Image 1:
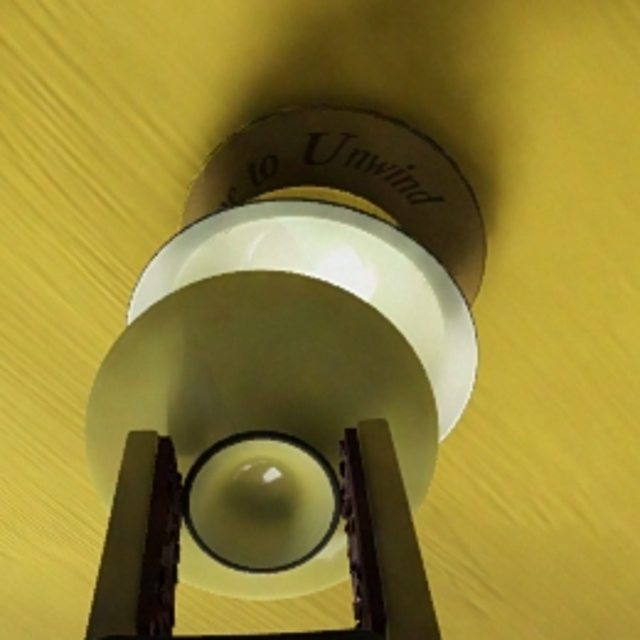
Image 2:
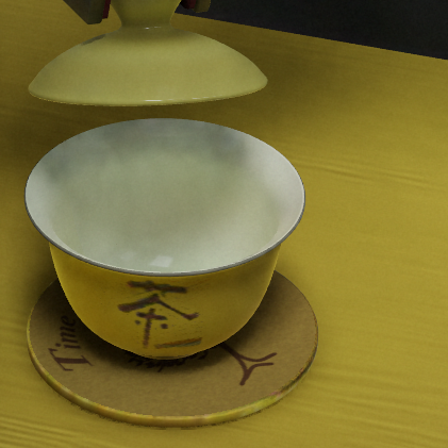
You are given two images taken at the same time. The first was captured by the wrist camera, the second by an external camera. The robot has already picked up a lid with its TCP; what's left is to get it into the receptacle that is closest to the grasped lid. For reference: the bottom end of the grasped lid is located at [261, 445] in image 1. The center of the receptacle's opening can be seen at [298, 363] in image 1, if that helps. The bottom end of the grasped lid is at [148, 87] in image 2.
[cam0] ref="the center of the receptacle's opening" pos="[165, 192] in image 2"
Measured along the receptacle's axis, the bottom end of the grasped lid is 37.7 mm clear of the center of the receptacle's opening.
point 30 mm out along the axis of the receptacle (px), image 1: [283, 441]
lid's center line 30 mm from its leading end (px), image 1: [261, 504]
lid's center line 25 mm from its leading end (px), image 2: [145, 7]
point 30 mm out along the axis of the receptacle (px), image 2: [166, 113]
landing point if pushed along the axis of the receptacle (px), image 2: [148, 187]
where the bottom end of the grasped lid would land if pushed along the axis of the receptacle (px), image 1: [284, 345]

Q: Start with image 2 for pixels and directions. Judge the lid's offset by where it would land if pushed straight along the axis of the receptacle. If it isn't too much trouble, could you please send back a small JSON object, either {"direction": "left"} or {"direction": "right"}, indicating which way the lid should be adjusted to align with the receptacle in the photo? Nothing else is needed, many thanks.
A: {"direction": "right"}

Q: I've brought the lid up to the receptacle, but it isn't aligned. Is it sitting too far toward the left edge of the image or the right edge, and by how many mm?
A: The left edge, 6 mm

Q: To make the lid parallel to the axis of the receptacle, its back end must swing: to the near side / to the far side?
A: near side

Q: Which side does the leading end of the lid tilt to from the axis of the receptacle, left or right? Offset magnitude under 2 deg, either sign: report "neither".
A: right

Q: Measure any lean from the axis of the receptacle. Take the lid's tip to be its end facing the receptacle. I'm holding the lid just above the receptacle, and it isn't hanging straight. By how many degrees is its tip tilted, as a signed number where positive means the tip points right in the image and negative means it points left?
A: 3°

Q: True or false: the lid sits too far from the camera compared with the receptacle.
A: True

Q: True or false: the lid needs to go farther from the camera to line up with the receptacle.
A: False
